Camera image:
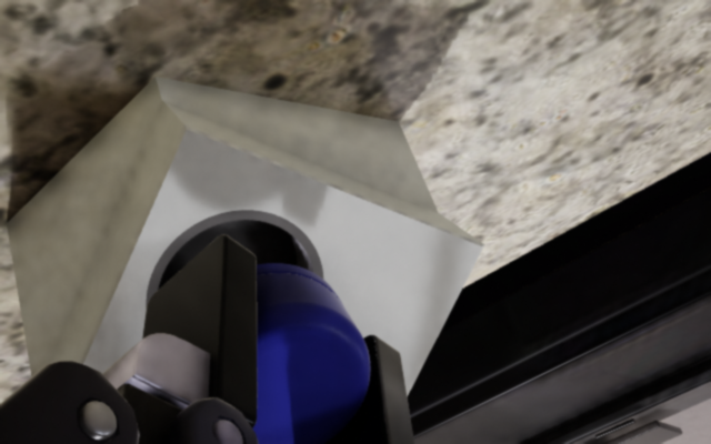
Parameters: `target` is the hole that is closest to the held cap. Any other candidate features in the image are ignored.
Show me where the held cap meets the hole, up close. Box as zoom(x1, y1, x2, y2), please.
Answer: zoom(90, 124, 410, 444)
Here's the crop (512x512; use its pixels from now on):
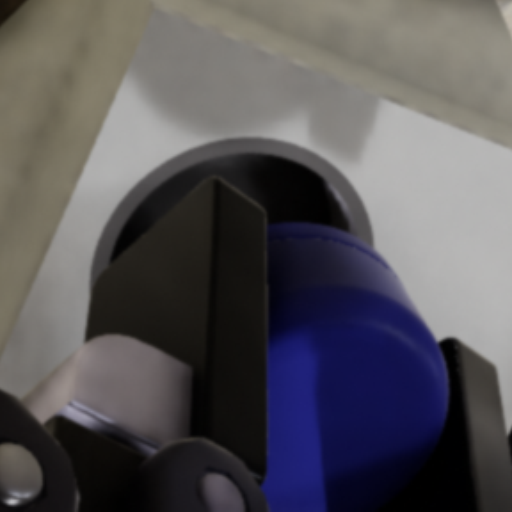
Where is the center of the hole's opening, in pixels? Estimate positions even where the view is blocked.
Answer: x=237, y=274
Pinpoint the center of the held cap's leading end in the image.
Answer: x=279, y=341
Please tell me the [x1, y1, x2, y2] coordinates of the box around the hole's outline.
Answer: [107, 153, 359, 389]
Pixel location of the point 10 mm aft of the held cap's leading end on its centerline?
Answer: x=300, y=387
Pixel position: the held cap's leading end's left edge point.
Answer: x=144, y=362
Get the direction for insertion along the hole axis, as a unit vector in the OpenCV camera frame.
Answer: [-0.39, -0.33, 0.86]
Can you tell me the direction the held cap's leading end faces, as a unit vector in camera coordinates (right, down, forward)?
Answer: [-0.32, -0.39, 0.87]
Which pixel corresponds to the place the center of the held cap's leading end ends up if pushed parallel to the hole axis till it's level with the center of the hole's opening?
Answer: x=244, y=287
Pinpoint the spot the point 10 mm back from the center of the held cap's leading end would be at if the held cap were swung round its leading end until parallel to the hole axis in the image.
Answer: x=306, y=382
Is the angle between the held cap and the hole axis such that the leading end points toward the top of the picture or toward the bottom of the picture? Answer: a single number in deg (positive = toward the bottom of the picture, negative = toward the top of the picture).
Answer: -3
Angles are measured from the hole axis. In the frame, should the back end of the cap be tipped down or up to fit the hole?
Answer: up
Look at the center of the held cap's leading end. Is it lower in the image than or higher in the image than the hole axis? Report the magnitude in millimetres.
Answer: 2 mm lower
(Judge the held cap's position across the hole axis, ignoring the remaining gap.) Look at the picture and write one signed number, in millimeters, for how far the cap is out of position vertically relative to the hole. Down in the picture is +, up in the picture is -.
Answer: +2 mm
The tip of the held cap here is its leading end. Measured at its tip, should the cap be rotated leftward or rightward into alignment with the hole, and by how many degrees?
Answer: Leftward, 4°
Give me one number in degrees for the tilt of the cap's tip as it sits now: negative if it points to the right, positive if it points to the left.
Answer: -4°
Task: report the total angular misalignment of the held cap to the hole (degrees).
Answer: 5
